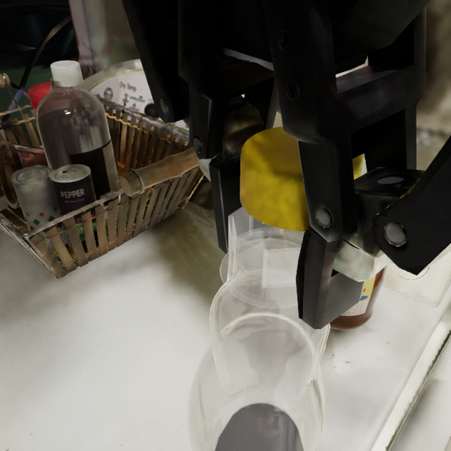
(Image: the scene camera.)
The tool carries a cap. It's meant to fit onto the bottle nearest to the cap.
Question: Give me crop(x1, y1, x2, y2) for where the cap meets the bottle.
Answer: crop(170, 50, 410, 290)
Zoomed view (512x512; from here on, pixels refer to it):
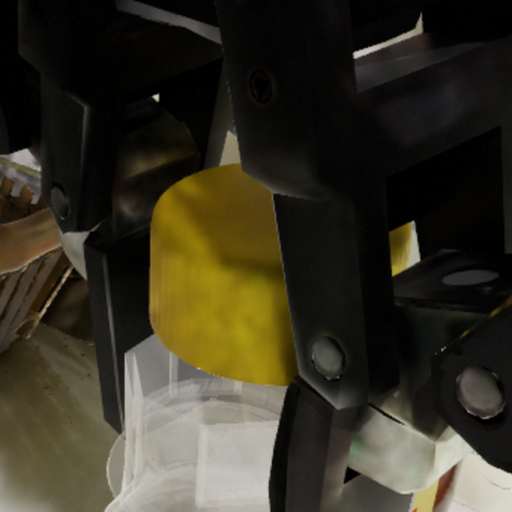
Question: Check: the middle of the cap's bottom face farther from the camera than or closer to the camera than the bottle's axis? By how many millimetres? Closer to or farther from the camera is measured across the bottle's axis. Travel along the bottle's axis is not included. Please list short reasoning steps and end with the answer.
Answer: Bottom at [271, 315], bottle at [225, 369]
Gap along the axis ≈ 5.2 mm
Pushed straight on, it lands at [268, 346]
Its miss has a component of 26.5 px farther from the camera
Scale that way ≈ 3.82 px/mm
Offset = 26.5 / 3.82 = 6.9 mm
Final answer: Farther, 6.9 mm
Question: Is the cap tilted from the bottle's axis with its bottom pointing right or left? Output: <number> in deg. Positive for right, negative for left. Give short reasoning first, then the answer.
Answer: Bottom at [271, 315]
10 mm back along its center line: [276, 253]
If it were straight, that would be at [278, 252]
The difference has a component of 1.6 px left
At about 7.43 px/mm, that's 1.6 / 7.43 = 0.2 mm
Its rear end leans asin(0.2 / 10) = 1° that way, so its bottom points right
Final answer: 1
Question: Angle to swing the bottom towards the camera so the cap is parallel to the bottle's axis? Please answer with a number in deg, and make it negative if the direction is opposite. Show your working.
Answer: If it were straight, the cap would be seen about 60° from end-on
It's seen about 58° from end-on
Its rear end leans 60 - 58 = 2° closer to the camera, so its bottom points farther from the camera
Final answer: 2
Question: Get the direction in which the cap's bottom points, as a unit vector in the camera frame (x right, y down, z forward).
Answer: [0.03, 0.81, 0.58]
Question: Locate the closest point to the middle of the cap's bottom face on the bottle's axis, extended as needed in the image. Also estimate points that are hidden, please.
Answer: [227, 338]
